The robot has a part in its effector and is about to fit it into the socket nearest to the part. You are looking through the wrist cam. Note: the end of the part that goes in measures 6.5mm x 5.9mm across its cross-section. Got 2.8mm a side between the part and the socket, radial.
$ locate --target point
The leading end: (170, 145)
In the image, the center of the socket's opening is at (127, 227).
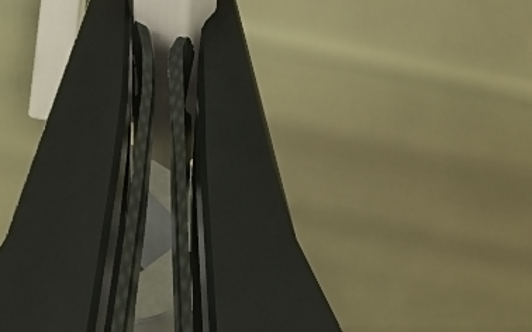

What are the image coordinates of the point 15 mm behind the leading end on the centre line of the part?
(172, 71)
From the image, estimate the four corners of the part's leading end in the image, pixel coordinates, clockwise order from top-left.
(161, 113), (206, 140), (178, 177), (132, 149)
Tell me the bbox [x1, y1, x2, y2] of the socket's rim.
[64, 172, 190, 286]
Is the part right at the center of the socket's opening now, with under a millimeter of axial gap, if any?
No
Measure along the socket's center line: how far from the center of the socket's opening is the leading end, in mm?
28.8 mm
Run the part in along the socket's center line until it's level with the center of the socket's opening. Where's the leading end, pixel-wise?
(163, 271)
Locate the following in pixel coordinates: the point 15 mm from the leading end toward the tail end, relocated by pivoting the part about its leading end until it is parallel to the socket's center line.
(173, 64)
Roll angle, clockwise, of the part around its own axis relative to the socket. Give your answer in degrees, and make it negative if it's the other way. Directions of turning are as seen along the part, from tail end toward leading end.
-16
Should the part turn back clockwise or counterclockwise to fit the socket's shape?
clockwise
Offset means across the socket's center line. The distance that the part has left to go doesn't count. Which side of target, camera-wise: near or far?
Near.
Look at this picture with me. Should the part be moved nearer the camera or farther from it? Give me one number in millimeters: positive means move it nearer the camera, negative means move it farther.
-6.2 mm
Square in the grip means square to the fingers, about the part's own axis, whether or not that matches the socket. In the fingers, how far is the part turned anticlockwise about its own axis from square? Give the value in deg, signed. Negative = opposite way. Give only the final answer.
-32
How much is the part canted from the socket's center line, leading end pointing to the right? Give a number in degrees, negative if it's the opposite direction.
0
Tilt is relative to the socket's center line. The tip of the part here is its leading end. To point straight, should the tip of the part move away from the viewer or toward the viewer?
toward
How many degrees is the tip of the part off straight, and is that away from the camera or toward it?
3°, away from the camera
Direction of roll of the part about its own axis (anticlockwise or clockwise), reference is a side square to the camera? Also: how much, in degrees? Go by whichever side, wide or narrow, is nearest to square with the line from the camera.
Clockwise, 32°
